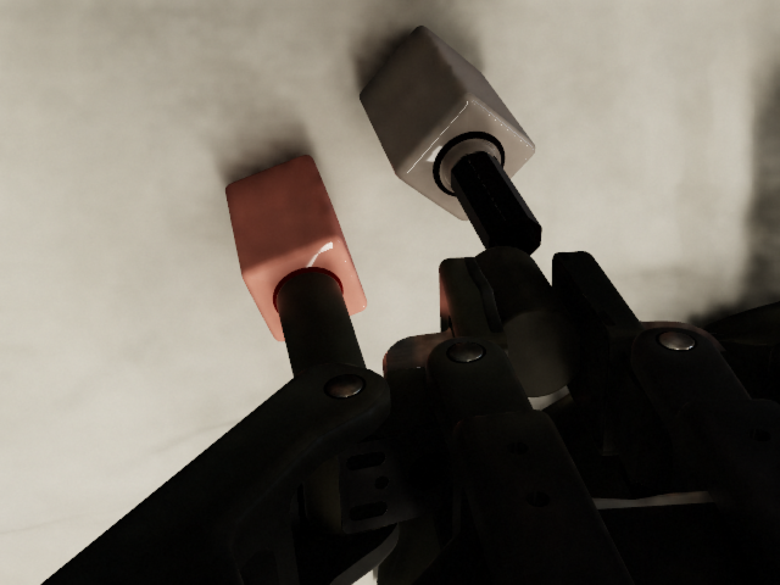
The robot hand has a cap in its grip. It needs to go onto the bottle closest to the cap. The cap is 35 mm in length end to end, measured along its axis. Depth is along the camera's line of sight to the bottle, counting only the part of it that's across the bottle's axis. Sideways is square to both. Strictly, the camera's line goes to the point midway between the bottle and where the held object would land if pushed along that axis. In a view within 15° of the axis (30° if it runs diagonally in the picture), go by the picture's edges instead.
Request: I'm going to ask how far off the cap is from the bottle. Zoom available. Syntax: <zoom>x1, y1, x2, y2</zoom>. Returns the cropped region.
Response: <zoom>300, 150, 620, 470</zoom>
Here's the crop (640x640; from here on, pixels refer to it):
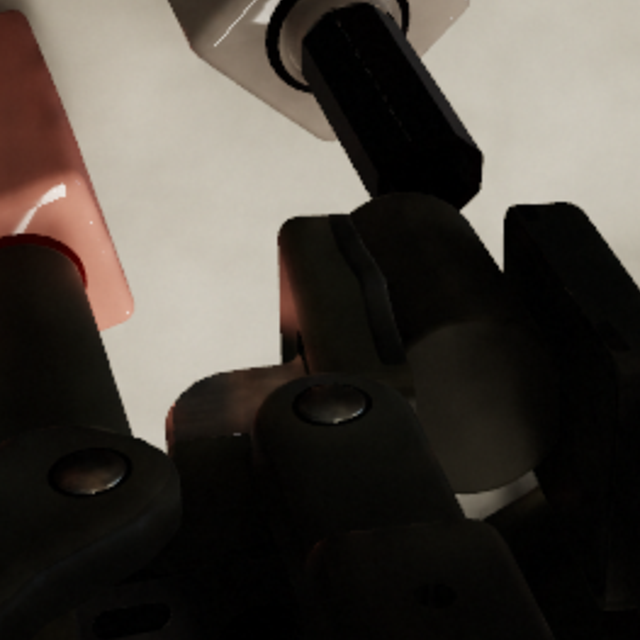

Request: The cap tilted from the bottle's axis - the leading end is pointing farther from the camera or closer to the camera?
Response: farther

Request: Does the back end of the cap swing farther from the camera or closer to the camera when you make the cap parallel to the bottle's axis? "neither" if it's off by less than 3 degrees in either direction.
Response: farther

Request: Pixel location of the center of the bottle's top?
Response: [430, 182]

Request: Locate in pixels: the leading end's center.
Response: [401, 269]

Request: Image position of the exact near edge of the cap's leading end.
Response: [362, 202]

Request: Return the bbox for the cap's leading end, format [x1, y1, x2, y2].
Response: [320, 191, 481, 345]

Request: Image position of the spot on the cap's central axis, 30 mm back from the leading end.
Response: [461, 386]

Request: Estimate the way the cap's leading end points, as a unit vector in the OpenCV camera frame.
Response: [-0.06, -0.35, 0.94]

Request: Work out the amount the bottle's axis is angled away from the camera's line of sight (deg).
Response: 42 degrees

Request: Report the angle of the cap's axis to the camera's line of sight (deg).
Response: 22 degrees

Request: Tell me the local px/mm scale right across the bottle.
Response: 9.4

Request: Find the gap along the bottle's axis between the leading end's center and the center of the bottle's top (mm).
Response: 11.7 mm
